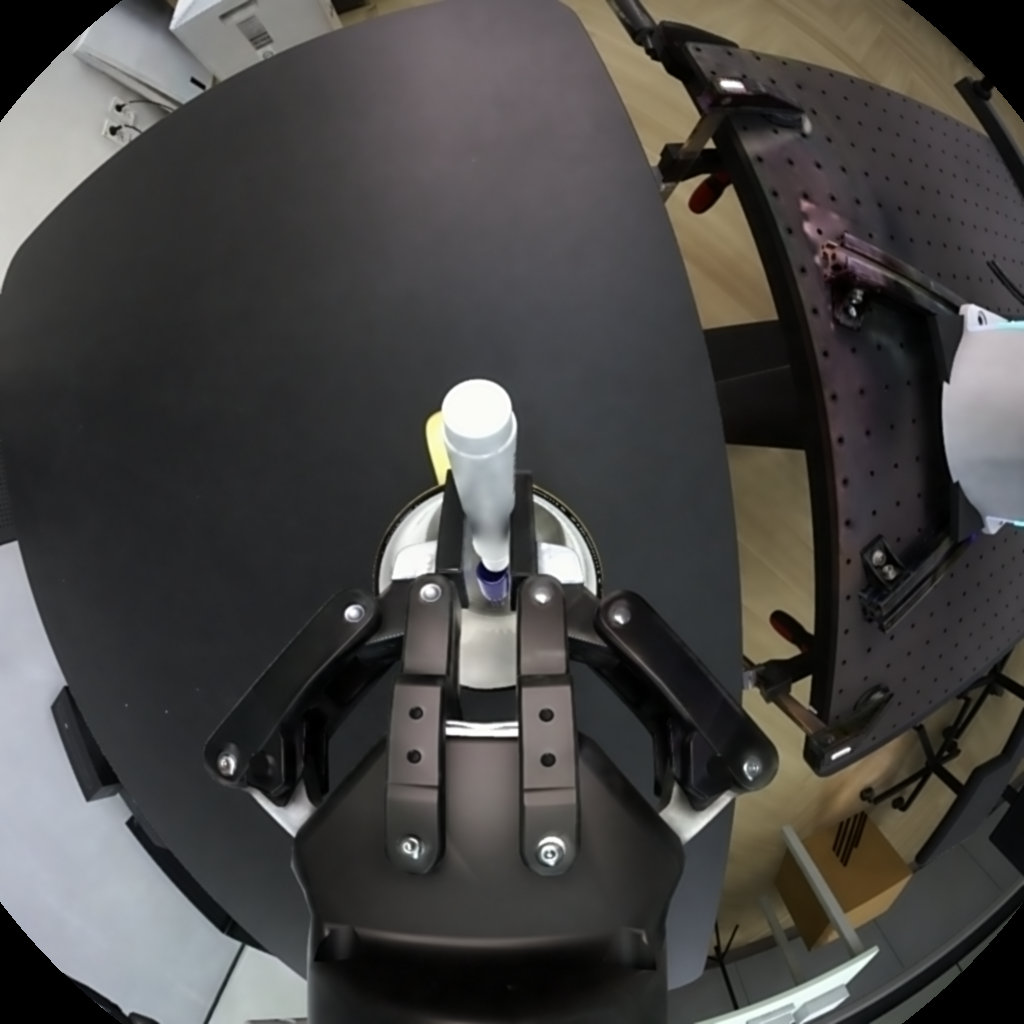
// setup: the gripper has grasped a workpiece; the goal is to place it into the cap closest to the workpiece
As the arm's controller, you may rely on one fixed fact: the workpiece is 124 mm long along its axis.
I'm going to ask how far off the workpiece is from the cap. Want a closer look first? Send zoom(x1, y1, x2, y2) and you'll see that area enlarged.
zoom(400, 500, 560, 660)
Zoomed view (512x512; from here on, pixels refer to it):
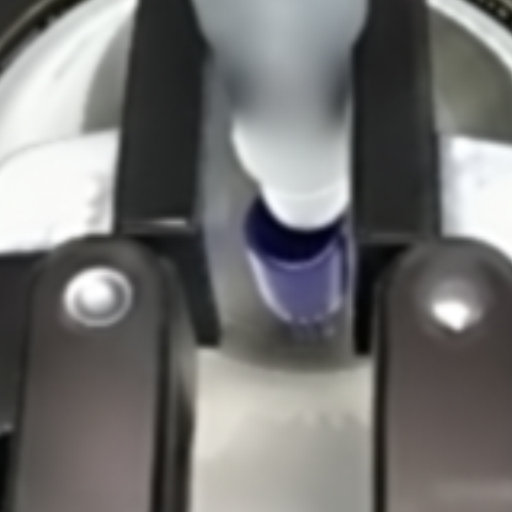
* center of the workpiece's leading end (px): [306, 186]
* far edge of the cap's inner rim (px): [287, 187]
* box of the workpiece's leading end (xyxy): [263, 145, 349, 229]
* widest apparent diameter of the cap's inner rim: 84 px
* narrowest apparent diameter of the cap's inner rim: 77 px
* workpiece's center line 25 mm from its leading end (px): [300, 142]
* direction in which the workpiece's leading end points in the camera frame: [-0.01, 0.32, 0.95]
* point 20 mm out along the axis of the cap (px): [284, 173]
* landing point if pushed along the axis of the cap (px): [317, 260]
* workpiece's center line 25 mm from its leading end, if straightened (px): [294, 104]
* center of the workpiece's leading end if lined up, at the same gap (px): [280, 148]
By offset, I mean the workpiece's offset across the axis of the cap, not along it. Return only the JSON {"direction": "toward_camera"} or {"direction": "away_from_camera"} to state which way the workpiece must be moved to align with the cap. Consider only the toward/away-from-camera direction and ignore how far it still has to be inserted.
{"direction": "away_from_camera"}
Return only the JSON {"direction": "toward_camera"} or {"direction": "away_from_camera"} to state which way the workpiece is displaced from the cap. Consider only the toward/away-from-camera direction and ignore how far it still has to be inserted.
{"direction": "toward_camera"}
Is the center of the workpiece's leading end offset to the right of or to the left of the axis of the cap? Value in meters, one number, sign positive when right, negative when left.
0.0028
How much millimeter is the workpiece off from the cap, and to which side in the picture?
2.8 mm to the right
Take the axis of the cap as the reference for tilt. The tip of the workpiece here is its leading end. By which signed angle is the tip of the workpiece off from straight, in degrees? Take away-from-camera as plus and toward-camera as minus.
+11°
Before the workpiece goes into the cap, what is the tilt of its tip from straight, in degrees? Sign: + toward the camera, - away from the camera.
-11°
